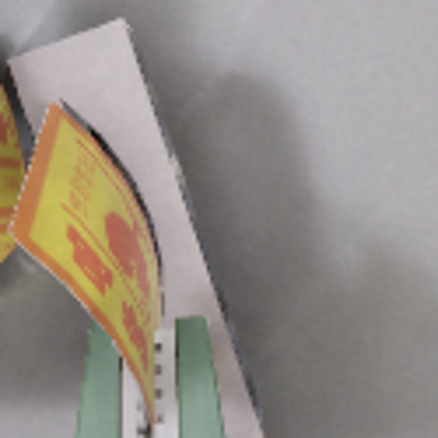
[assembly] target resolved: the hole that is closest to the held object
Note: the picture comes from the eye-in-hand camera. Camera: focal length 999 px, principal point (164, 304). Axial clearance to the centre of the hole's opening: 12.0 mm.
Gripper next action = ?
Tilt the held object's tail end 3.0° left and 22.7° up in the image, pivoting on its leading end. Then push it straight in.

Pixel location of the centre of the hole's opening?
(129, 226)

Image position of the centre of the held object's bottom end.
(126, 226)

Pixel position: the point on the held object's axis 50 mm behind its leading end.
(113, 386)

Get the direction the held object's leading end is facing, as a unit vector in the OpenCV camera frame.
[0.00, -0.49, 0.87]

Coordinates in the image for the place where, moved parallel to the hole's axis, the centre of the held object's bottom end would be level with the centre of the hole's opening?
(132, 224)

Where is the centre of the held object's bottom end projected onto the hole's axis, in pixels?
(123, 229)
